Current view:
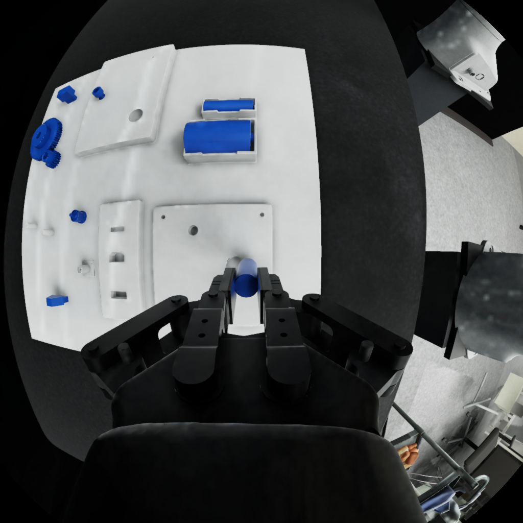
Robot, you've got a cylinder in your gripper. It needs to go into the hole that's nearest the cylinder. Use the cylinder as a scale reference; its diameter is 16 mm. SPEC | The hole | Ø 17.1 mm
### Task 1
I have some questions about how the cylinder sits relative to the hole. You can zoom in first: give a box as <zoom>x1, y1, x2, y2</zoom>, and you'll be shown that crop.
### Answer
<zoom>210, 220, 310, 320</zoom>
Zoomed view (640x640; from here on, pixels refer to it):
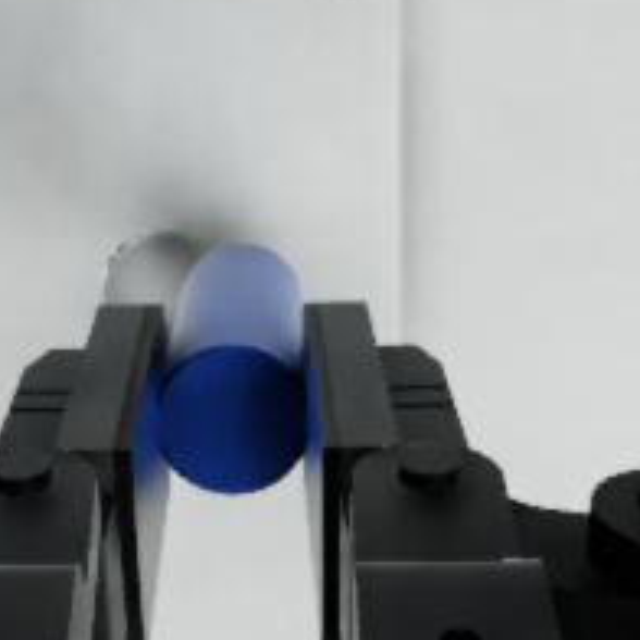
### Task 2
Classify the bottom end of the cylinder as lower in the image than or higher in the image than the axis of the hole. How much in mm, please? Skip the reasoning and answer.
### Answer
0.5 mm lower
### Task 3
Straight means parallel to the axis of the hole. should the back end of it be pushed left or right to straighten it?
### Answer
right
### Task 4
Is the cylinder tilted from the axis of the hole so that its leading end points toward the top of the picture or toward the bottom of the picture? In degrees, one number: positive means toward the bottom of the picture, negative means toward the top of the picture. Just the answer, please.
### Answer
-11
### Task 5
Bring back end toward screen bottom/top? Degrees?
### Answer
Toward screen top, 11°
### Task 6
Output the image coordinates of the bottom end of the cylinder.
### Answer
(242, 301)
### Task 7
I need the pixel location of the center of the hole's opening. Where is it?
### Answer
(161, 294)
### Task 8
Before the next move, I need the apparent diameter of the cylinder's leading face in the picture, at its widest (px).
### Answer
121
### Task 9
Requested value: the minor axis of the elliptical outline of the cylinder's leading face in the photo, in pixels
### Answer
116
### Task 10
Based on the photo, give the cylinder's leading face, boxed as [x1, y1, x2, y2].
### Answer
[182, 242, 302, 359]
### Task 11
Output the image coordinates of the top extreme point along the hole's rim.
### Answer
(161, 231)
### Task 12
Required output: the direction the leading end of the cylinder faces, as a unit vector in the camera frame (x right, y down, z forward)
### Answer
[-0.04, -0.22, 0.97]
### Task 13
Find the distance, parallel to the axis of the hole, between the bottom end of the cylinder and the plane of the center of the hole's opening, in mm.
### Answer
Hard to tell when looking along the axis: roughly 3 to 24 mm. A side view would help.
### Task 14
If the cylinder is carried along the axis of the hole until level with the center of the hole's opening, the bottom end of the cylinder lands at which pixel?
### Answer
(242, 298)
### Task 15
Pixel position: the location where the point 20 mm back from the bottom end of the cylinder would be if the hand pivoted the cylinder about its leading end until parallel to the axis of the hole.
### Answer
(243, 312)
